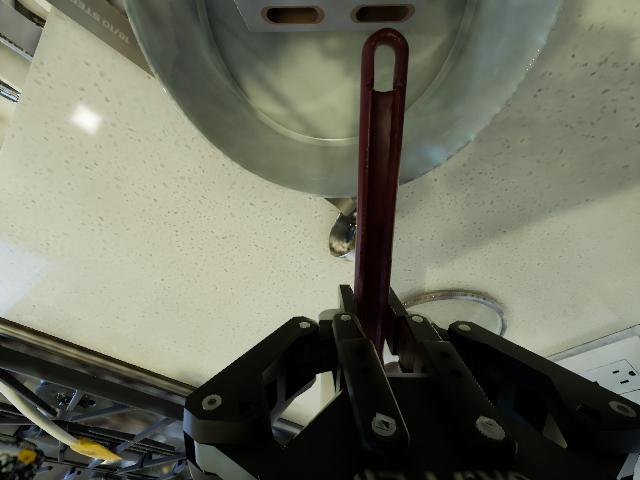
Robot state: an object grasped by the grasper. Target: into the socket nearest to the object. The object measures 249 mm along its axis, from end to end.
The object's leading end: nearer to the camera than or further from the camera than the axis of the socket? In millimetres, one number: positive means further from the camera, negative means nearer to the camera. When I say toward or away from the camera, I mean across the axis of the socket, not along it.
-4.4
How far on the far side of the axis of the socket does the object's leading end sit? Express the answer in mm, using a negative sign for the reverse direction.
-4.4
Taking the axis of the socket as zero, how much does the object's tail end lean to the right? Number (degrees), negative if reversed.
-1.4
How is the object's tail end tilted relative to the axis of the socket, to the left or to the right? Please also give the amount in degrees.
1.4 degrees left
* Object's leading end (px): (386, 29)
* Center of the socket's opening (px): (381, 14)
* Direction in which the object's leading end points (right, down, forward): [0.01, -0.97, -0.23]
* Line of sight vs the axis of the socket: 64.1 degrees
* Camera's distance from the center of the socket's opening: 15.9 cm
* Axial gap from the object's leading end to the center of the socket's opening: 7.8 mm
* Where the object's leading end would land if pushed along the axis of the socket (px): (387, 7)
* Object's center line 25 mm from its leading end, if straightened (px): (384, 93)
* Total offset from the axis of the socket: 4.9 mm
